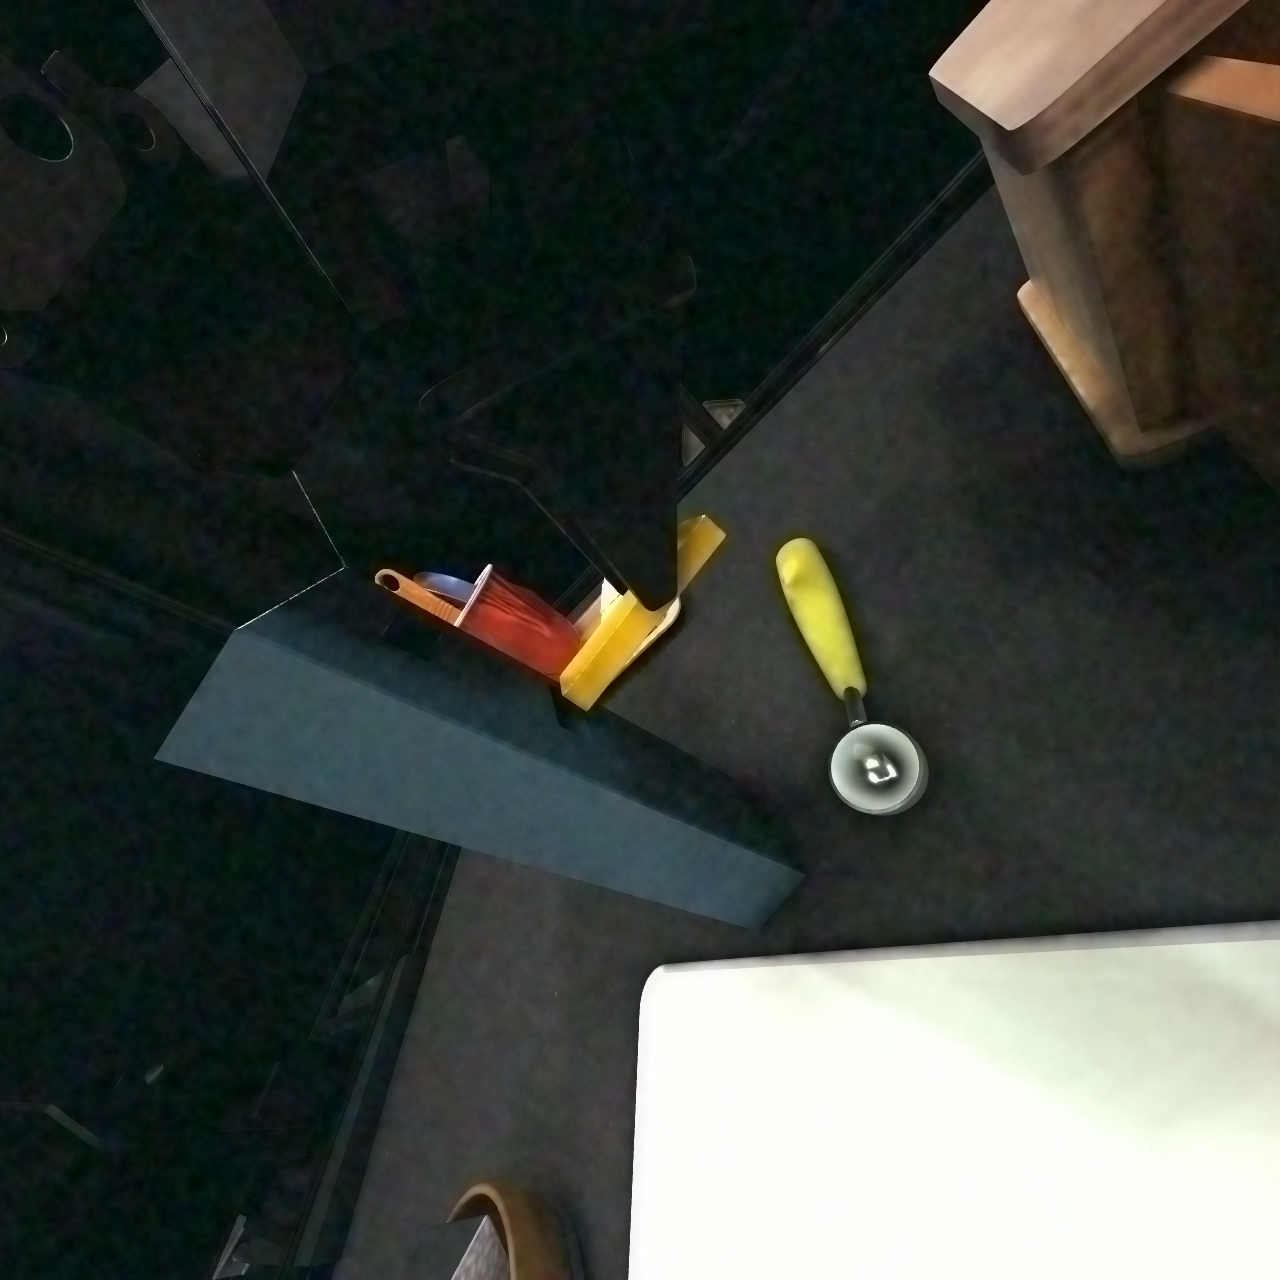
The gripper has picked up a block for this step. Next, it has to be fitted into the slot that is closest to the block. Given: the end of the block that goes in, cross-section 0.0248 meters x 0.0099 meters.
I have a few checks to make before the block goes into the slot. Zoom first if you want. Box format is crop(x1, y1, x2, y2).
crop(460, 510, 760, 810)
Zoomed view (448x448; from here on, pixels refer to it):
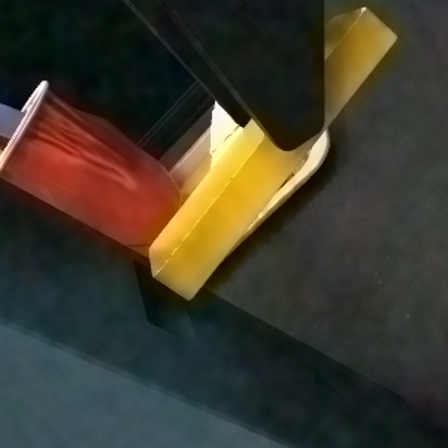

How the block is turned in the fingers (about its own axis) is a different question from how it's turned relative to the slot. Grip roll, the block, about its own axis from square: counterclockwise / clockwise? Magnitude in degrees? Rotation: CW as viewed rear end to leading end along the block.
9.1° clockwise

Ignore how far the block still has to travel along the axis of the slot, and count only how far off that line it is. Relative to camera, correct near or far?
Near

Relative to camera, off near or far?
Far

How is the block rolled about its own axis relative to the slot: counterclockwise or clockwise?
Clockwise

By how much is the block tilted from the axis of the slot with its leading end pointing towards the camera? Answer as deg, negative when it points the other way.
5.2

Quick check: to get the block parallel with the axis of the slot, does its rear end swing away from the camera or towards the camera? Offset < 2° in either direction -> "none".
Towards

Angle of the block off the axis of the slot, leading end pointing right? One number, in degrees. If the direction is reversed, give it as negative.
-1.3
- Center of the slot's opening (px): (163, 300)
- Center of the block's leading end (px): (166, 274)
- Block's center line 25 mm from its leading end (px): (231, 192)
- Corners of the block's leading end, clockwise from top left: (147, 248), (179, 270), (187, 304), (151, 280)
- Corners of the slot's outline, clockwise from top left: (132, 258), (176, 282), (200, 347), (148, 322)
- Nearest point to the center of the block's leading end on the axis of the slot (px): (167, 294)
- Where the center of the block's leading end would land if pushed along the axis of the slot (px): (162, 279)
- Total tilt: 5.3°
